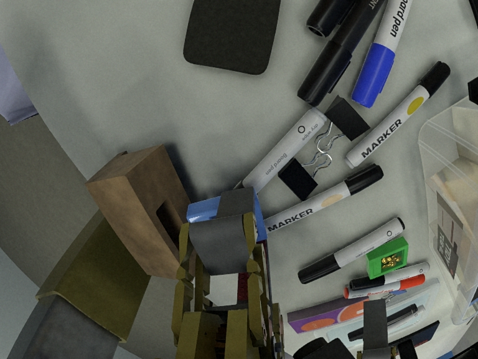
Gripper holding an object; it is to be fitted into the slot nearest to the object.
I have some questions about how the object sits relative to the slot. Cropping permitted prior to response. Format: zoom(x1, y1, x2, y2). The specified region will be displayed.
zoom(120, 130, 310, 320)
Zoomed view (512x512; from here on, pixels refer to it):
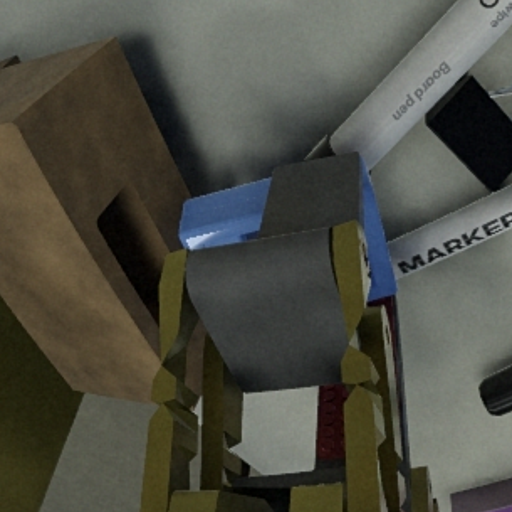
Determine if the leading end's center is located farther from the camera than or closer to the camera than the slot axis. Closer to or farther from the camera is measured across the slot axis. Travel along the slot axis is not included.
Farther
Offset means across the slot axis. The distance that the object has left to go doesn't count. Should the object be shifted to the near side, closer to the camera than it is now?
Yes
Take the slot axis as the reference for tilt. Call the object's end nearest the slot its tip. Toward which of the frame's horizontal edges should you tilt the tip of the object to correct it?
Toward the top edge
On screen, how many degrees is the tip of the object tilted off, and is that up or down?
13°, down
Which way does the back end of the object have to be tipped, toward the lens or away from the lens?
Toward the lens
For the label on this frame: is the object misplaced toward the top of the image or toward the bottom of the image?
Bottom
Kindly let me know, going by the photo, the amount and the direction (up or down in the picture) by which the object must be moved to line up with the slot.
Up, 2 mm
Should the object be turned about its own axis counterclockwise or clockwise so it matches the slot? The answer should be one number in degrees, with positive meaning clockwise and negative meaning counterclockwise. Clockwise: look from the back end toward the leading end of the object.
3
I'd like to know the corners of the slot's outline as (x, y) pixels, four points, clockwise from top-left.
[130, 178], [194, 295], [167, 341], [93, 222]
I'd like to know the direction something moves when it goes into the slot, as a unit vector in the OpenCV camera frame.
[-0.91, 0.11, 0.40]
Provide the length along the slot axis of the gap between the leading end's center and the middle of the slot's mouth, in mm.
7 mm
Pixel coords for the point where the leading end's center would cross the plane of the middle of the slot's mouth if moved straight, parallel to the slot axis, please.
[187, 270]
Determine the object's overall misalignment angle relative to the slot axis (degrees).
23°
